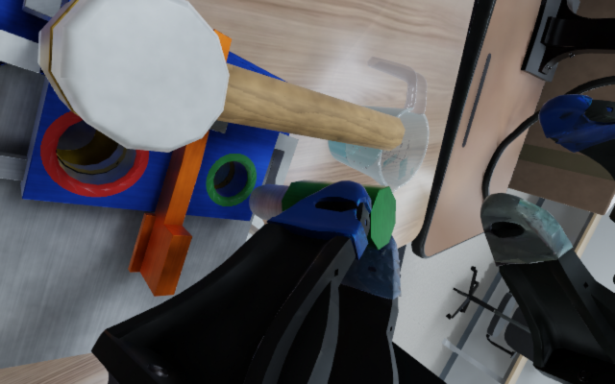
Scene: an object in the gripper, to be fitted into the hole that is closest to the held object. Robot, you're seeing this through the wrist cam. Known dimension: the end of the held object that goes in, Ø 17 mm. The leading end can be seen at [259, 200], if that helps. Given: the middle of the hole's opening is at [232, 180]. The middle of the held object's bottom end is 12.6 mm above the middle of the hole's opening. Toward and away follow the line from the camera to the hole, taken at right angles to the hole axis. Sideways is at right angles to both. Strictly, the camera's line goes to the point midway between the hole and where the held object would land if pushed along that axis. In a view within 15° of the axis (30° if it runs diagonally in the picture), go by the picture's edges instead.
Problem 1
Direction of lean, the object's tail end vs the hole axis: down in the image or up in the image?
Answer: Up
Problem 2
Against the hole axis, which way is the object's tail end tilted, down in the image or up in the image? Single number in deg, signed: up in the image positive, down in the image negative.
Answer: 17
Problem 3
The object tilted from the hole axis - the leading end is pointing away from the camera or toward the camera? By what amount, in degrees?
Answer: 3° toward
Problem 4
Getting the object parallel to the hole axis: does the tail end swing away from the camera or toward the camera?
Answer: Toward
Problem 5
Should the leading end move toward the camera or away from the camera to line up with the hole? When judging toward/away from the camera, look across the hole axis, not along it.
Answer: Toward
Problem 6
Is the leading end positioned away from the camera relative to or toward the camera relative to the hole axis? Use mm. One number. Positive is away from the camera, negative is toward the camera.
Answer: 11
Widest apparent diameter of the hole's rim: 41 px
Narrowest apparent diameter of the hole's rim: 34 px
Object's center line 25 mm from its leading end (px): [300, 206]
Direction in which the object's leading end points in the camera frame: [-0.80, -0.08, 0.59]
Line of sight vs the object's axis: 45°
